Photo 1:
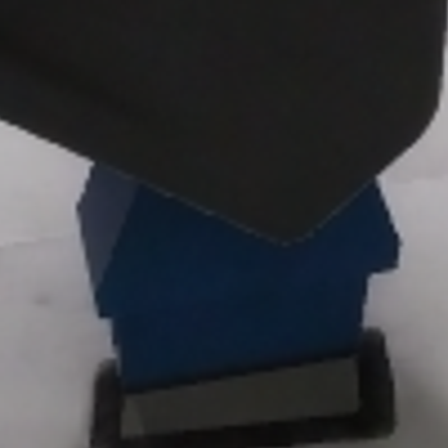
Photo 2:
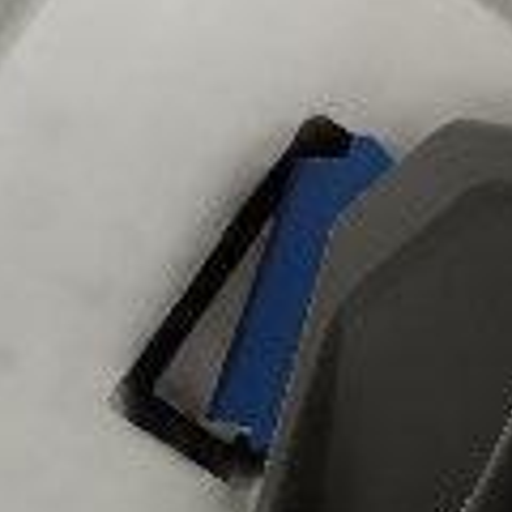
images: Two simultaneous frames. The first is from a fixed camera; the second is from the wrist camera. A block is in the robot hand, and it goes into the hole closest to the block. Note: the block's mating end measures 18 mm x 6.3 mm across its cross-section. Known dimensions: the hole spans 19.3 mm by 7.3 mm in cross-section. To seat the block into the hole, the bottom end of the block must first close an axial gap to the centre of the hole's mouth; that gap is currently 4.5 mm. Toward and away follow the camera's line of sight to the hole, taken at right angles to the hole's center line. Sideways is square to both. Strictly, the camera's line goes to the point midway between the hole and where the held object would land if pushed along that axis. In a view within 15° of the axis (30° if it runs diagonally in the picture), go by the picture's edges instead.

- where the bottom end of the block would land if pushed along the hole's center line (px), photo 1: (241, 386)
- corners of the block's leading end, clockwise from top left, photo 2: (295, 156), (375, 190), (286, 448), (204, 418)
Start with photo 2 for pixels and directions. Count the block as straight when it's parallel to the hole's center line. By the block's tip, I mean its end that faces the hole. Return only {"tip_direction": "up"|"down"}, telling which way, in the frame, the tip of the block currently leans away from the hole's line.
{"tip_direction": "down"}
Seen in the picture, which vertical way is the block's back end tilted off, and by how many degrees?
Up, 9.9°
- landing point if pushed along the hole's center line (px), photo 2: (271, 290)
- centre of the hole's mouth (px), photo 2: (274, 300)
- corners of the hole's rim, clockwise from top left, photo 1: (123, 373), (353, 345), (360, 412), (116, 438)
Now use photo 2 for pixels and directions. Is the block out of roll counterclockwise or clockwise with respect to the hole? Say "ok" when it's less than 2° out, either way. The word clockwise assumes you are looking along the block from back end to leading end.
counterclockwise
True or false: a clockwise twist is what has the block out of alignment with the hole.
False
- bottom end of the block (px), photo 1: (232, 346)
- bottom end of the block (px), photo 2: (291, 302)
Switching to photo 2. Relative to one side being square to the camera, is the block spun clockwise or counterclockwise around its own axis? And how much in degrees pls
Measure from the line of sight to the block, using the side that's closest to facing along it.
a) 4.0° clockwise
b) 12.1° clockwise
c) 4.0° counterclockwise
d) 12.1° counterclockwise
b
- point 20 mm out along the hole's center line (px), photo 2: (367, 358)
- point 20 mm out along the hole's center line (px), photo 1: (186, 186)
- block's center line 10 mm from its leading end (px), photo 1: (233, 249)
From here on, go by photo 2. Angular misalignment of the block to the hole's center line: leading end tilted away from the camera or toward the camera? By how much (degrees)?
toward, 4.7°
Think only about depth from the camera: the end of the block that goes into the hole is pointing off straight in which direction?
Toward the camera
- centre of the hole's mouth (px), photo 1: (235, 392)
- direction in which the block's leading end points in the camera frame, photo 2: [-0.44, -0.01, 0.90]
